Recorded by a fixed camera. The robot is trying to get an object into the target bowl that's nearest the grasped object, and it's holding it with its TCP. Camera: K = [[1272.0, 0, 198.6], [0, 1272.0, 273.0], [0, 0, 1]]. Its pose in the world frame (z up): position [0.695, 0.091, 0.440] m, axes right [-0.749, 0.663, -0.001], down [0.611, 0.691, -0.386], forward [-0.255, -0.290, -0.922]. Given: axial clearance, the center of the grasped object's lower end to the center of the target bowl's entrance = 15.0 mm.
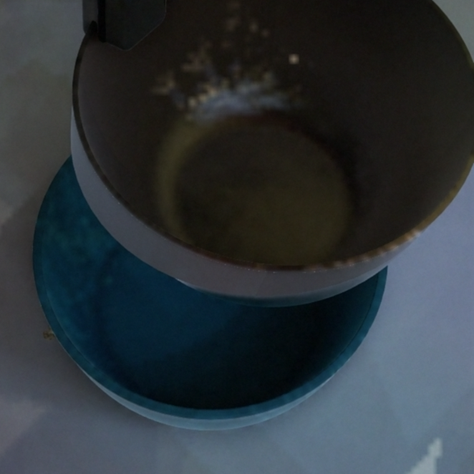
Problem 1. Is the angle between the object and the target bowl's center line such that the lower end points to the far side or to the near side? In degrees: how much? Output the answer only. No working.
6° to the near side
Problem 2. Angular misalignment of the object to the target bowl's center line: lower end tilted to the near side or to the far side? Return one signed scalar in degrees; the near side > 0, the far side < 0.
6
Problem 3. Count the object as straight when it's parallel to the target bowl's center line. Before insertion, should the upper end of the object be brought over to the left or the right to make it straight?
left
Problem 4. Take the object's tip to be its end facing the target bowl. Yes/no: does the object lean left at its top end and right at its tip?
no
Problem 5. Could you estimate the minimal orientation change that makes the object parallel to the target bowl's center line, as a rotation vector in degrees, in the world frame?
[-2, 6, 0]
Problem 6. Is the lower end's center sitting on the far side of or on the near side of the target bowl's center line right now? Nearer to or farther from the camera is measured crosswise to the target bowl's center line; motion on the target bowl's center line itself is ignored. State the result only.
far side
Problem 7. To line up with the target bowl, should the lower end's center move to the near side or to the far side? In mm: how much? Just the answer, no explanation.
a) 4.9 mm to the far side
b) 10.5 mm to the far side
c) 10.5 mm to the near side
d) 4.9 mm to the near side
c
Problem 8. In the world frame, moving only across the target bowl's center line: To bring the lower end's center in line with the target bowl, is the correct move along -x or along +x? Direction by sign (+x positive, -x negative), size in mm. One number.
18.2
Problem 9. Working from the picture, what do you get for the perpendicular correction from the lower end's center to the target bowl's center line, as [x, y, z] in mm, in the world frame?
[18.2, -3.4, 0.0]
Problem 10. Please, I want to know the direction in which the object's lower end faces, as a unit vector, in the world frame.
[0.10, 0.04, -0.99]
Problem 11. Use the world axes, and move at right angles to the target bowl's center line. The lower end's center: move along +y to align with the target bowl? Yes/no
no
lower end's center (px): (259, 201)
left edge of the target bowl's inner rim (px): (41, 237)
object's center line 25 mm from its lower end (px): (266, 158)
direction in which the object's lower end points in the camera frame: [-0.05, 0.47, 0.88]
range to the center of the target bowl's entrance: 42.1 cm
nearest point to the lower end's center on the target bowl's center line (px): (210, 228)
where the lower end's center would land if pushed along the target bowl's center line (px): (257, 220)
